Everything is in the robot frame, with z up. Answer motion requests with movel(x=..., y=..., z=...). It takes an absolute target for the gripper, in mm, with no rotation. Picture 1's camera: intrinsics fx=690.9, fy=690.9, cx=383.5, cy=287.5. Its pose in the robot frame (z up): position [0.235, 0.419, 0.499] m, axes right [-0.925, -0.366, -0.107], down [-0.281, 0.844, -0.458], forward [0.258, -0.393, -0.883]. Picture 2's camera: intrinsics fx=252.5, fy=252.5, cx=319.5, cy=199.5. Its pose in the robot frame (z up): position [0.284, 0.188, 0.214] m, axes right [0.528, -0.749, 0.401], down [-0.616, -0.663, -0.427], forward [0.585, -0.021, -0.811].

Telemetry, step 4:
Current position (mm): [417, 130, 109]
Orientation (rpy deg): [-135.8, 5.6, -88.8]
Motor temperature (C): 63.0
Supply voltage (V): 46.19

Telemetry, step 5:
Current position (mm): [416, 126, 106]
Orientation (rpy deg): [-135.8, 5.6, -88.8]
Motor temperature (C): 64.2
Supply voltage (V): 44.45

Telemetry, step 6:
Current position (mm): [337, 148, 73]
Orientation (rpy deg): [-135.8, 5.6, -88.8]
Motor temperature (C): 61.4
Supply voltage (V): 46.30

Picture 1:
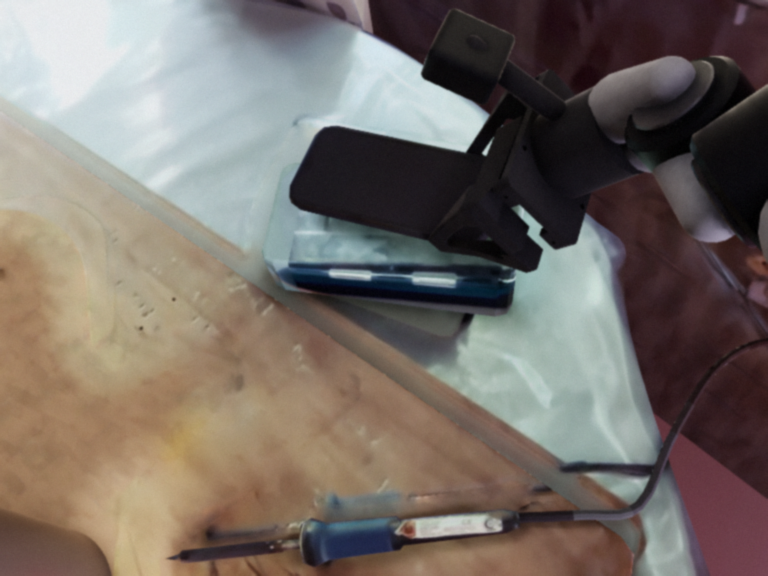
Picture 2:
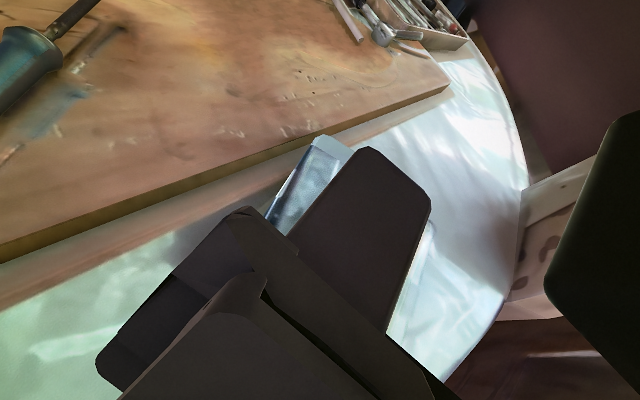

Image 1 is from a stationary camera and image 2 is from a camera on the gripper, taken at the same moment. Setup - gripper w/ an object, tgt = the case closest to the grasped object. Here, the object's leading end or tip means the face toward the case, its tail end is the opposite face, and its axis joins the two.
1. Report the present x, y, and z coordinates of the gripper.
[337, 148, 73]

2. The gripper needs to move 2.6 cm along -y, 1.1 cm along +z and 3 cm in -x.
movel(x=307, y=122, z=84)

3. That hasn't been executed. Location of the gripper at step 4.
[417, 130, 109]
